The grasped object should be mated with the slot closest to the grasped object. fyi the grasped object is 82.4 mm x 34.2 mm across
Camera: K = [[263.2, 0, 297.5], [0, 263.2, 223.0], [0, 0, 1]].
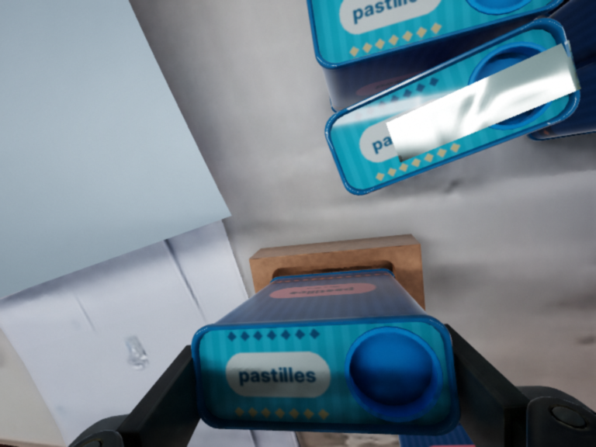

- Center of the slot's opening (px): [333, 289]
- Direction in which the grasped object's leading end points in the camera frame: [0.19, 0.02, 0.98]
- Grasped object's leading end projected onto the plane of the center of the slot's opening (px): [332, 288]
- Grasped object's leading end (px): [331, 298]
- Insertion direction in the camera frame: [0.19, -0.20, 0.96]
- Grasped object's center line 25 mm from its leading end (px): [328, 309]
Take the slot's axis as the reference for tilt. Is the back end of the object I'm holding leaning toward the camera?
Yes.
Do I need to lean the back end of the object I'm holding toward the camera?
No.
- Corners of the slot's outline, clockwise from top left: [270, 268], [394, 259], [399, 312], [278, 316]
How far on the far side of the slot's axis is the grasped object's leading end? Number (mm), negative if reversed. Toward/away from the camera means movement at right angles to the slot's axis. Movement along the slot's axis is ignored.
-0.9
